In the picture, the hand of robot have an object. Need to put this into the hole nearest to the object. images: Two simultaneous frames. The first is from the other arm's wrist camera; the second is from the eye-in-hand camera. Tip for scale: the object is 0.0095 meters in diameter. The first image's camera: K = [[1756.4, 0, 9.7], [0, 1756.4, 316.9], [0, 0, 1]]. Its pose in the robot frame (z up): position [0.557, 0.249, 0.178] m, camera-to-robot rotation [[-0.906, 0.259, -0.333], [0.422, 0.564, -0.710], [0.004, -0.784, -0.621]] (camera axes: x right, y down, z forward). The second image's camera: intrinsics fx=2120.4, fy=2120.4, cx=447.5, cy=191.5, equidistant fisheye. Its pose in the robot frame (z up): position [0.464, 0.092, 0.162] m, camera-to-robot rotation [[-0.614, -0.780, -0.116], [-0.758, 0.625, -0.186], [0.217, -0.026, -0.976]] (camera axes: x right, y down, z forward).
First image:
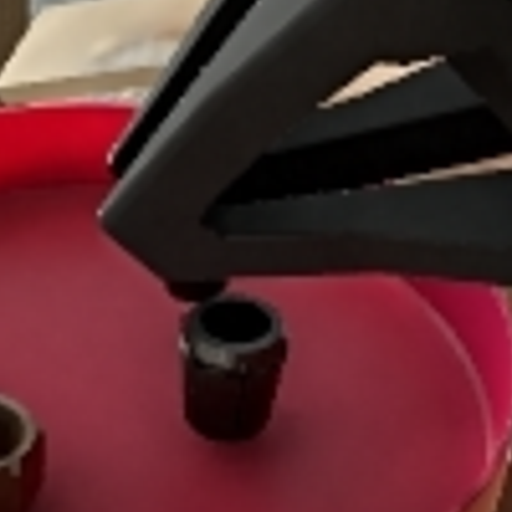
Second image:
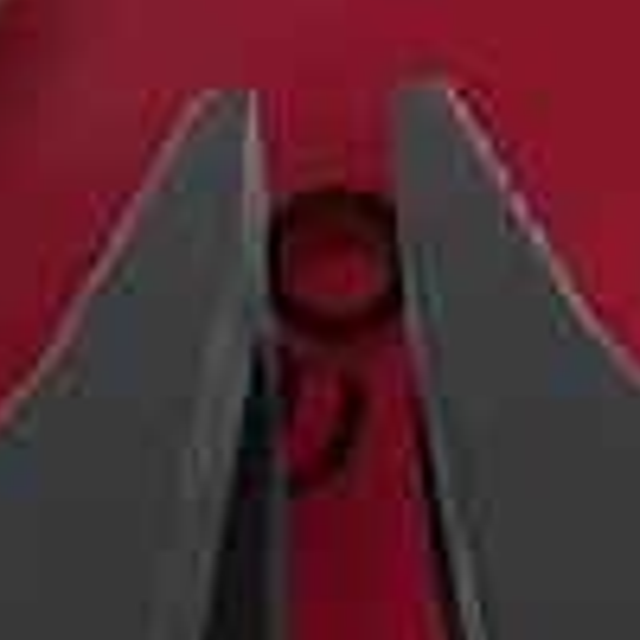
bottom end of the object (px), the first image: [197, 280]
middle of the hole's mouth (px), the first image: [235, 321]
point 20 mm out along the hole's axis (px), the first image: [247, 206]
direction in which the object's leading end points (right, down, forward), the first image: [0.24, 0.65, 0.72]
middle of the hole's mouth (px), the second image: [264, 401]
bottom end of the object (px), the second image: [347, 305]
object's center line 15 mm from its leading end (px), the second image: [335, 261]
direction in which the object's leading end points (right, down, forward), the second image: [0.00, 0.23, 0.97]
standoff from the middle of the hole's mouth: 2 mm
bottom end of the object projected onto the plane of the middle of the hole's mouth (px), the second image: [341, 304]
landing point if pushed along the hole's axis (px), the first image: [196, 293]
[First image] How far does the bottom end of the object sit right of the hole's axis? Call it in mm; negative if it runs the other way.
-6
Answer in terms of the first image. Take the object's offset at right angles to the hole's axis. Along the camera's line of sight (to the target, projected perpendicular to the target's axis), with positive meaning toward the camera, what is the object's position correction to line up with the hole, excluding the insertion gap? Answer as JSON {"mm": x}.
{"mm": 6}
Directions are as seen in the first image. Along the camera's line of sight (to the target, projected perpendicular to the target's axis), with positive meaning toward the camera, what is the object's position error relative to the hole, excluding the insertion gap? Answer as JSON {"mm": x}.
{"mm": -6}
